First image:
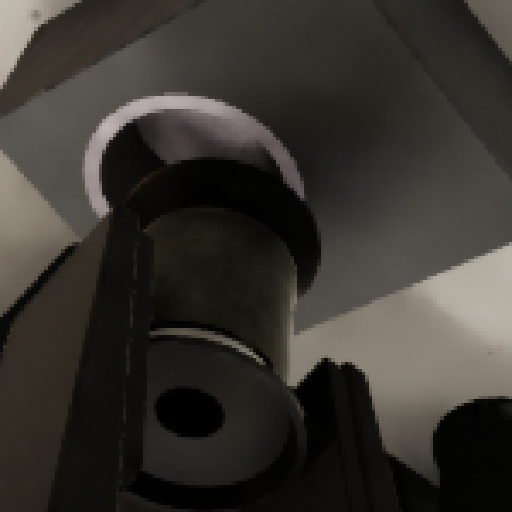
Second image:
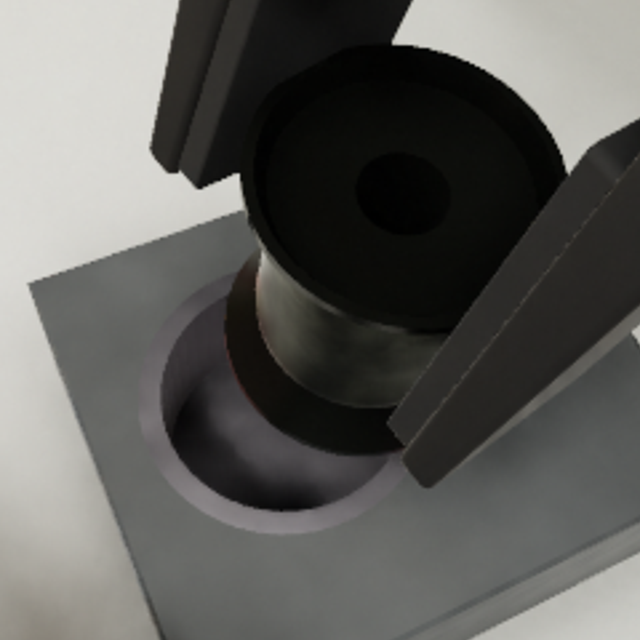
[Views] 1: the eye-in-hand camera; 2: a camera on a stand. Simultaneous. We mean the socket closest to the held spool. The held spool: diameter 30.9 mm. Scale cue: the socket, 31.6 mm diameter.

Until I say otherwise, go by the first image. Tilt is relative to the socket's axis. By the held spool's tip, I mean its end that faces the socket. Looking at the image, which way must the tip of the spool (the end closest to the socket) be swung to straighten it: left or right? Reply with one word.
right
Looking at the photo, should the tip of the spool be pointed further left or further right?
It should be pointed further right.
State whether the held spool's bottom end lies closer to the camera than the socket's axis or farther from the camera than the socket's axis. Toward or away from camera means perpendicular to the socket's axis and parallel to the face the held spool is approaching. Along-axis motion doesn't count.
closer
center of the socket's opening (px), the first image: (192, 188)
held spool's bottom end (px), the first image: (219, 239)
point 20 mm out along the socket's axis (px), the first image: (164, 277)
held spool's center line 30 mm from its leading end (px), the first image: (190, 406)
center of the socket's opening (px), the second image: (286, 390)
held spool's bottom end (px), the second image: (356, 330)
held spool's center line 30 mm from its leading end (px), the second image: (401, 198)
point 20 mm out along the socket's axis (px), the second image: (291, 318)
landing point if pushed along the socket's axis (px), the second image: (347, 379)
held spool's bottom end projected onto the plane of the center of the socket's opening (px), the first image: (235, 178)
